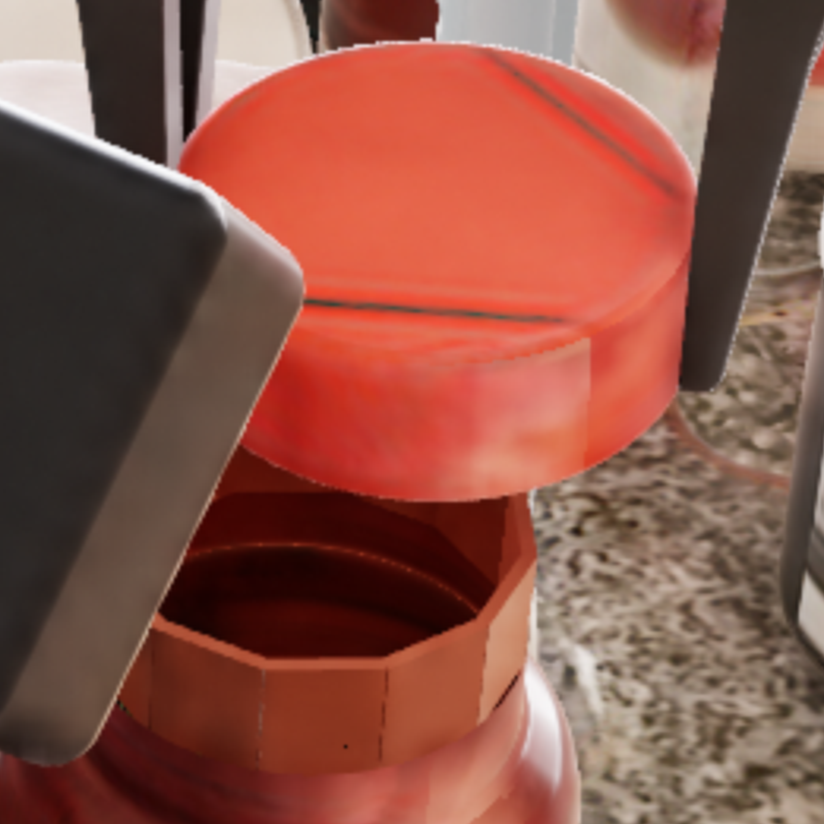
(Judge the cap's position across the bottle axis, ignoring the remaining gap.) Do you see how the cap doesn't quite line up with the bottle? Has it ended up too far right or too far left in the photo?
It's ended up too far right.
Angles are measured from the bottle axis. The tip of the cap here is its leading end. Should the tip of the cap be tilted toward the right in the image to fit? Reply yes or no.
no
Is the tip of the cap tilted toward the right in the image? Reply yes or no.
yes
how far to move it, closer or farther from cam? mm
closer, 11 mm
